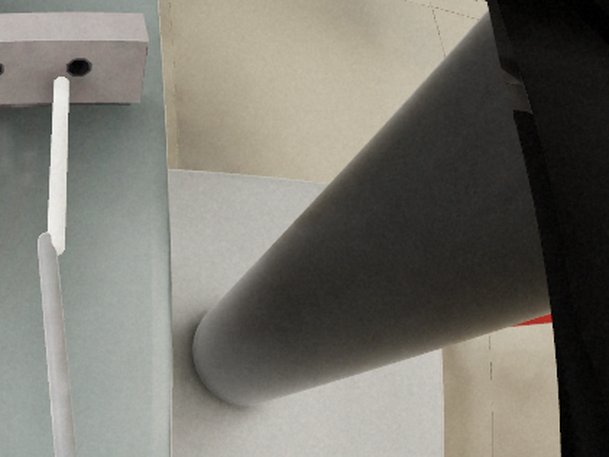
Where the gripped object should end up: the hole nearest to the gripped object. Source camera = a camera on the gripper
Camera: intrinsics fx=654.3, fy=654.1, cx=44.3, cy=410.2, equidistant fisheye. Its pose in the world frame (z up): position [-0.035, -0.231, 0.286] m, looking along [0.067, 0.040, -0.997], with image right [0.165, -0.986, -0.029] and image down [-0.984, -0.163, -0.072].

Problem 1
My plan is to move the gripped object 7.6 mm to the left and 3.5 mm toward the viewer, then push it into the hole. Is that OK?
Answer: Not yet. That move goes the wrong way. Shift the gripped object 7.6 mm to the right and 3.5 mm toward the viewer. Then guide it straight in.
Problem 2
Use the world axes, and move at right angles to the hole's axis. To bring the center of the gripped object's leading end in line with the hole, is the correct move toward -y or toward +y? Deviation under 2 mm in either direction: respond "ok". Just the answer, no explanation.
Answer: -y
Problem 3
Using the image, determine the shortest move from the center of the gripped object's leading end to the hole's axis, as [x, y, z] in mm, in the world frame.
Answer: [2.6, -7.1, 3.7]
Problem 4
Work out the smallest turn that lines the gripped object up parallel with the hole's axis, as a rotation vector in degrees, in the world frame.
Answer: [0, -1, 0]
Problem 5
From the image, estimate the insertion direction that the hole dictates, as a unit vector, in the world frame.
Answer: [0.93, 0.18, -0.30]
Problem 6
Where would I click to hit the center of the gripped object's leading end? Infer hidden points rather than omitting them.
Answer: [61, 79]
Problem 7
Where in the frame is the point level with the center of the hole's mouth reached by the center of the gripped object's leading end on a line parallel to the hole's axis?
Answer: [61, 75]
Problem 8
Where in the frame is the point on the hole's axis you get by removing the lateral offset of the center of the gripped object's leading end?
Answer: [79, 71]
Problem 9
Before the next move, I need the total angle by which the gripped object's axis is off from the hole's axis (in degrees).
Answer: 1 degree
